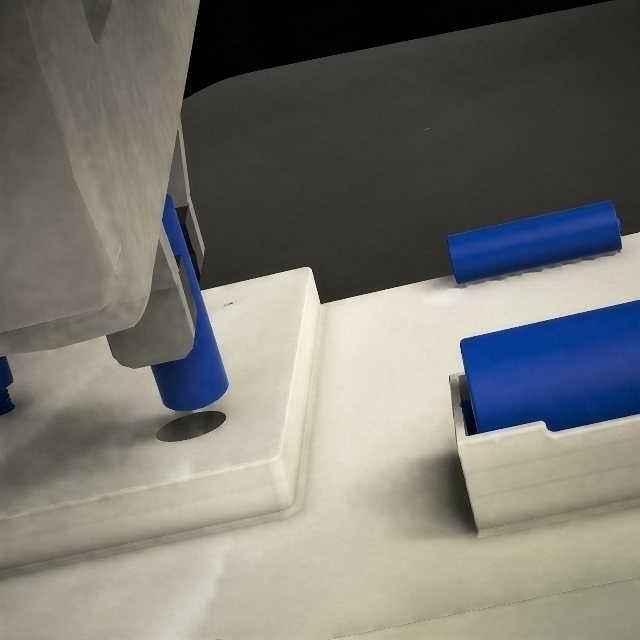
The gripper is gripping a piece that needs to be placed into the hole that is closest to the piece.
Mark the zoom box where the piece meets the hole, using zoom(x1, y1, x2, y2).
zoom(110, 310, 290, 490)
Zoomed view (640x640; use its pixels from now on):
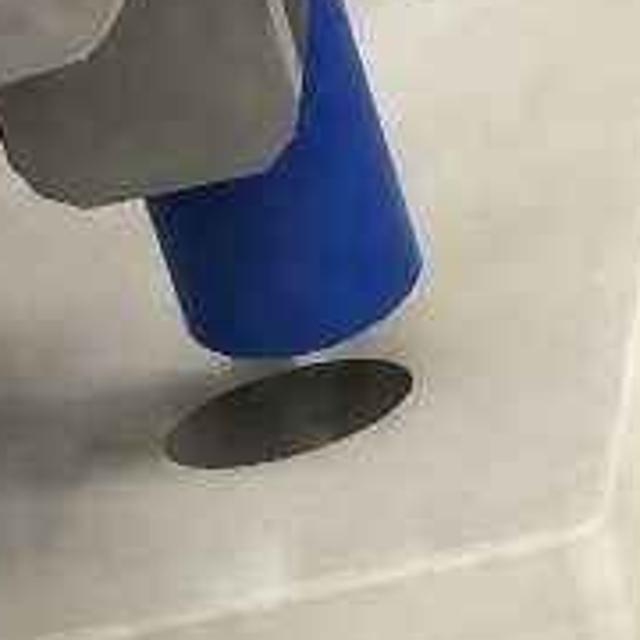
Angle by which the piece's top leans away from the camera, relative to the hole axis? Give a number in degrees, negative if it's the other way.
-12
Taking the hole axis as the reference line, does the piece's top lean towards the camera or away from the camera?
towards
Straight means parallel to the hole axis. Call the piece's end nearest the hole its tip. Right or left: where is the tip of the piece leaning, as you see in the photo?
right
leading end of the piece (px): (305,294)
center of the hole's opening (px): (287,411)
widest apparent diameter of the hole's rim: 256 px
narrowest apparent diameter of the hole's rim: 84 px
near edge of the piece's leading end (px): (324,353)
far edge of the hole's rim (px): (276,371)
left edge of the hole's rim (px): (162,448)
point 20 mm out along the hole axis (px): (205,131)
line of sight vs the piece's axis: 60°
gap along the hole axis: 7.6 mm
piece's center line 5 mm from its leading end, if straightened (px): (285,224)
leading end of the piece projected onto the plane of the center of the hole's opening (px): (336,399)
